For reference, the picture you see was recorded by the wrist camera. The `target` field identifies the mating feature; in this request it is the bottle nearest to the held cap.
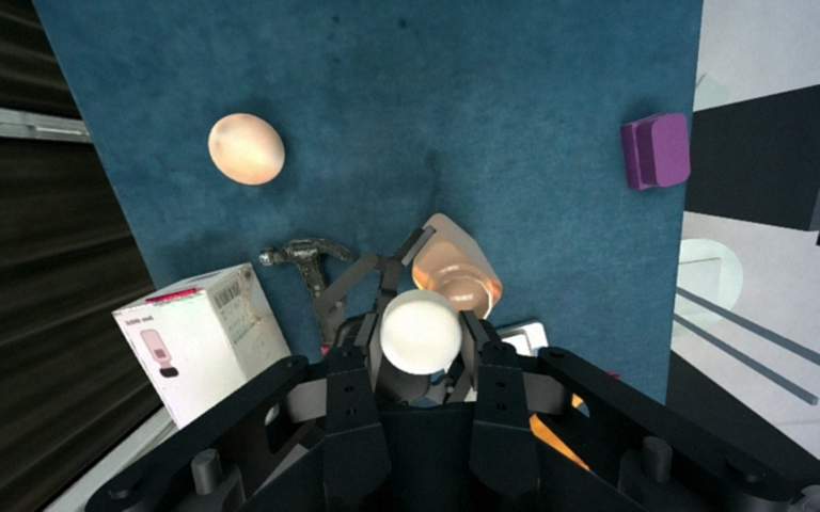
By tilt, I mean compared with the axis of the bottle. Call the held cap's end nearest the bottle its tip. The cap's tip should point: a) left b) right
b
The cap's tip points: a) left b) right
a
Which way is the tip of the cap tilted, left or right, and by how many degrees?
Left, 3 degrees
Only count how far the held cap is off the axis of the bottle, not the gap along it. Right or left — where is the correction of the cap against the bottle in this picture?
Right
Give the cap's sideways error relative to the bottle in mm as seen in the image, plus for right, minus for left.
-24 mm
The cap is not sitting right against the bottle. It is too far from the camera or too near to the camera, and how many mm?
Too far from the camera, by 1 mm.
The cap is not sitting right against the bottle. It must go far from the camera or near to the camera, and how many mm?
Near to the camera, by 1 mm.
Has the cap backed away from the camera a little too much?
Yes
